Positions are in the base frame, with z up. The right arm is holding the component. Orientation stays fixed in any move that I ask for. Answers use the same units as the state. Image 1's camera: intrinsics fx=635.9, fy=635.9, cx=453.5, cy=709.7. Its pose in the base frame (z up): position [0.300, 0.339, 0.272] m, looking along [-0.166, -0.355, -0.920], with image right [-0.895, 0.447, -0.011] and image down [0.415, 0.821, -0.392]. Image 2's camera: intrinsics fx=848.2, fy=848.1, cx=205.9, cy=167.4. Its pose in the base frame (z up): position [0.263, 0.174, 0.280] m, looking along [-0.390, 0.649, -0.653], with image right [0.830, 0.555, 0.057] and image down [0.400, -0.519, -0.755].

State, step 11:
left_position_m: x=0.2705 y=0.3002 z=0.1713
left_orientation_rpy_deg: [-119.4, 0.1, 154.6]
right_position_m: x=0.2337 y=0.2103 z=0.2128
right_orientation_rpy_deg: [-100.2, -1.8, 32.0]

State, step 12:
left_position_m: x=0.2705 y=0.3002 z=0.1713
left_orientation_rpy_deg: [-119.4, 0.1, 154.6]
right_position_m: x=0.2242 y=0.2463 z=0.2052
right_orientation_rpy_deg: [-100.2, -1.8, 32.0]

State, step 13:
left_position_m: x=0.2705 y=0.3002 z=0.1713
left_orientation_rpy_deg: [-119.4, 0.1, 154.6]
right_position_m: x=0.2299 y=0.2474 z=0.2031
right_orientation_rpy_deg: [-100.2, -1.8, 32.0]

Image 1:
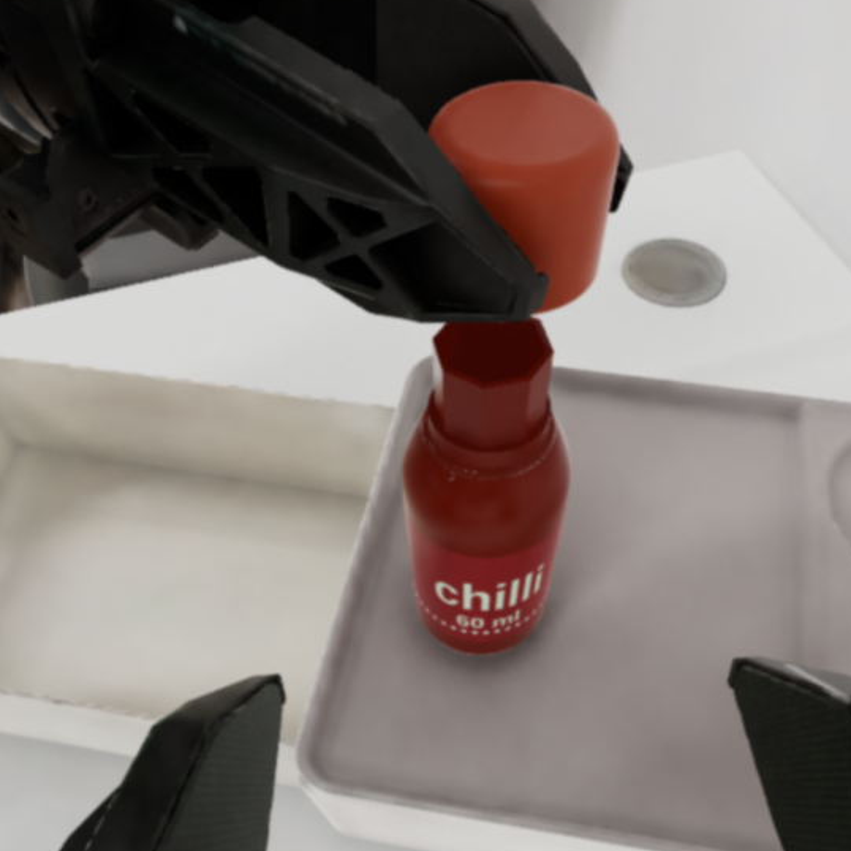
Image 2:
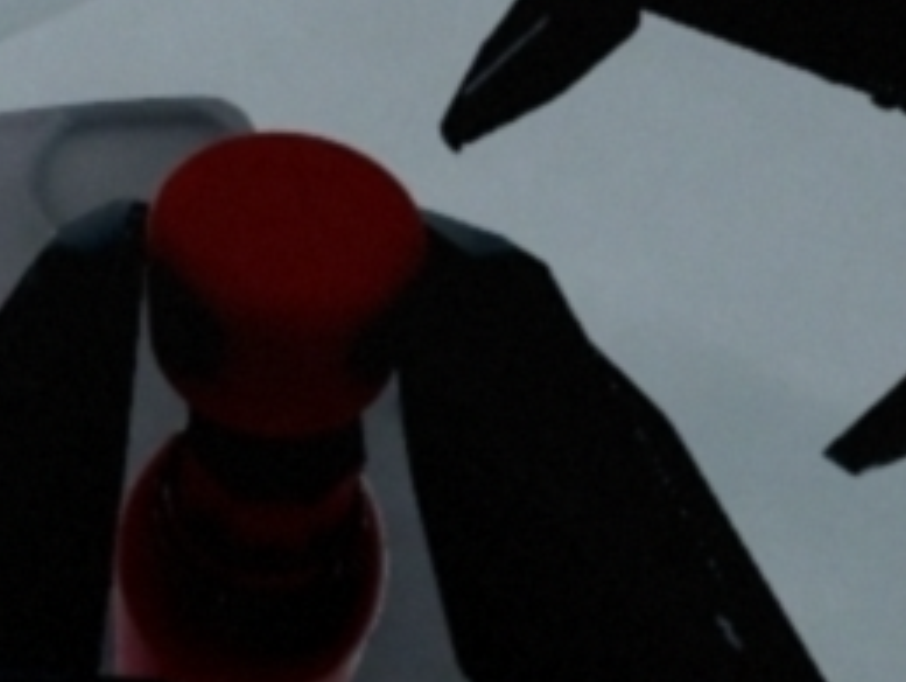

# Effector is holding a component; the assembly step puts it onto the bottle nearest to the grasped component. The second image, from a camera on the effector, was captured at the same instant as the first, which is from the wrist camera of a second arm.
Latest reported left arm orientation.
[-119.4, 0.1, 154.6]
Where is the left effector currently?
x=0.2705 y=0.3002 z=0.1713
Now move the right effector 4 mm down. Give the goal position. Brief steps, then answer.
Now at x=0.2299 y=0.2474 z=0.2031
Move by x=0.0000 y=0.0000 z=-0.0040
x: 0.2299 + 0.0000 = 0.2299
y: 0.2474 + 0.0000 = 0.2474
z: 0.2031 - 0.0040 = 0.1991
Answer: x=0.2299 y=0.2474 z=0.1991
